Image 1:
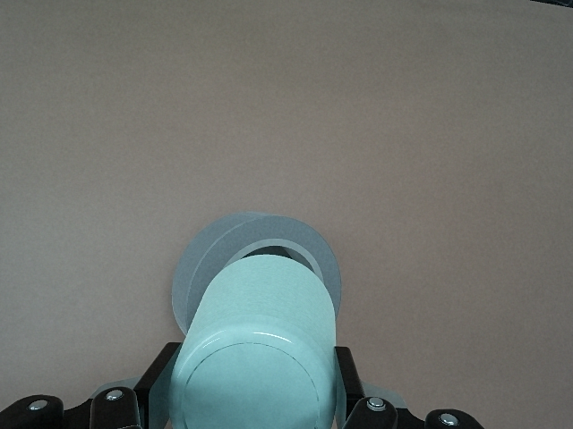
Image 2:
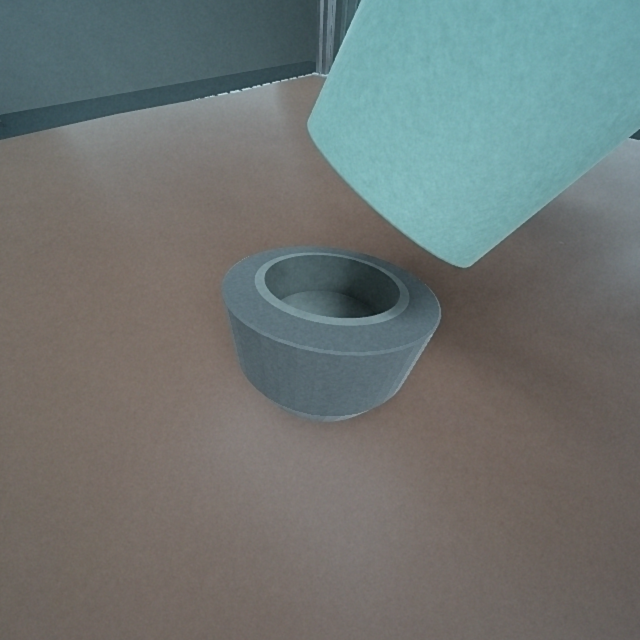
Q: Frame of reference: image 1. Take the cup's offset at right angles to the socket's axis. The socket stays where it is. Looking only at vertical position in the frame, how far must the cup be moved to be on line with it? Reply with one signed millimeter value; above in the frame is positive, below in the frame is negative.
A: -4.1 mm
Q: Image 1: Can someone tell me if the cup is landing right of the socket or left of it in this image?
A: It's landing left of it.
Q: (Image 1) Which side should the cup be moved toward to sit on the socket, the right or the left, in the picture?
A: right
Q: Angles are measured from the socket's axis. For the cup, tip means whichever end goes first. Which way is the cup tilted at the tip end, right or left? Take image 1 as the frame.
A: Right
